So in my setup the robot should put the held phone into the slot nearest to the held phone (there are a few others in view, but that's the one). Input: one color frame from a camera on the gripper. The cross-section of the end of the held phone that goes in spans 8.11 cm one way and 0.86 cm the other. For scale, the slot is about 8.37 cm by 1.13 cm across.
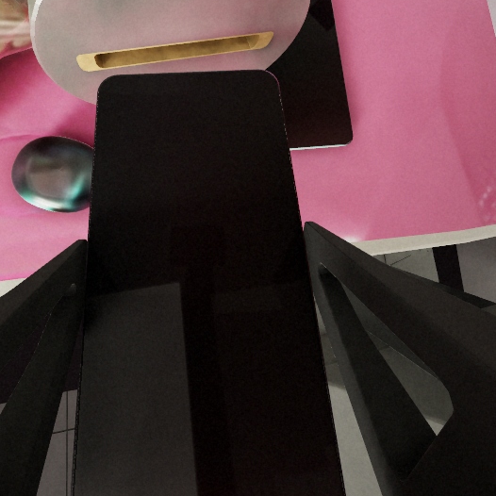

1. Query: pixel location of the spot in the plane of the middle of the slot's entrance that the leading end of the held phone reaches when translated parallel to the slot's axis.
(180, 42)

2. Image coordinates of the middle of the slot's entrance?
(181, 51)

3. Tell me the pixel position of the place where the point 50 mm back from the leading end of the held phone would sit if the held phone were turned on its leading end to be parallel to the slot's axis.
(218, 178)

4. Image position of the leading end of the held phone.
(189, 74)

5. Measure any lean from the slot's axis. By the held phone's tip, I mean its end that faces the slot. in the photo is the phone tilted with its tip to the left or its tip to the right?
right

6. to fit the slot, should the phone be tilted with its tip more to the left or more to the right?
left

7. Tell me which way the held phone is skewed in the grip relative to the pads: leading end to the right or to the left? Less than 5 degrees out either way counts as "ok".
ok

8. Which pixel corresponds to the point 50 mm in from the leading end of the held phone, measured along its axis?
(194, 182)

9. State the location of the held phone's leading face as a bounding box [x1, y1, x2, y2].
[107, 67, 269, 82]

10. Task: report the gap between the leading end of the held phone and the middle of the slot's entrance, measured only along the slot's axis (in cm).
1.86 cm

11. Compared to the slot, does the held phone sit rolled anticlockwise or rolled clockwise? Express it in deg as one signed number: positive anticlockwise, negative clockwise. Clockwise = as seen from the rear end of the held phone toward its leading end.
+7

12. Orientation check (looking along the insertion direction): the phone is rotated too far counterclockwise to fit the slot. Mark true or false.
True

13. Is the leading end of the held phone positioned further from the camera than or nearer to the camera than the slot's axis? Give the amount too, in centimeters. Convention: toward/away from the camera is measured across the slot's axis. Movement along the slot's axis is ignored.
nearer, 0.71 cm

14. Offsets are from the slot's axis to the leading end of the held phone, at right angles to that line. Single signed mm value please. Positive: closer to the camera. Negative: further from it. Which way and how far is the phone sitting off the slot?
7.1

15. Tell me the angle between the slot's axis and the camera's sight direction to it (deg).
54 degrees

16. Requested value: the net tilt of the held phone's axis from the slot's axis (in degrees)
11 degrees
